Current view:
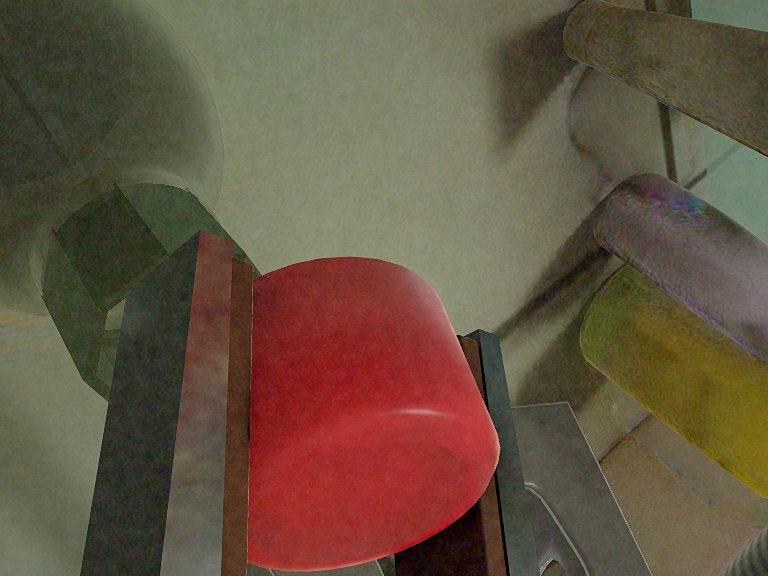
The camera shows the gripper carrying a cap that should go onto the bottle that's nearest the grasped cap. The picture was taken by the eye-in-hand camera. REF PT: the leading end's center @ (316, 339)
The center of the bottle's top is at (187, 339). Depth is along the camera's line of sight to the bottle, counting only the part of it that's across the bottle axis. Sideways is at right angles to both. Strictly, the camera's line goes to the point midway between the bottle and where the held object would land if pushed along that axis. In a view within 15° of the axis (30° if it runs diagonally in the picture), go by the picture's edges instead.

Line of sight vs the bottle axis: 41°
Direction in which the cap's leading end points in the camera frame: [-0.26, -0.71, 0.65]
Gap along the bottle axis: 10 mm
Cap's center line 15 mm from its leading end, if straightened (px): (382, 413)
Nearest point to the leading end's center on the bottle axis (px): (221, 387)
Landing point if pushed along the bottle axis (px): (278, 296)

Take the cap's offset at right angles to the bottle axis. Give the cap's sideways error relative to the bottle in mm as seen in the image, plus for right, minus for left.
+12 mm

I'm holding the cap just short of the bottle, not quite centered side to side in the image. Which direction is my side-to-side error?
Rightward.

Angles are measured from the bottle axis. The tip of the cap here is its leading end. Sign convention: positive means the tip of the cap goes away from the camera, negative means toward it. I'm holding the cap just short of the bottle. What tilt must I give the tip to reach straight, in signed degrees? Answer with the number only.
4

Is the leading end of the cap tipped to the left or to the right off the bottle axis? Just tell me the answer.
Right
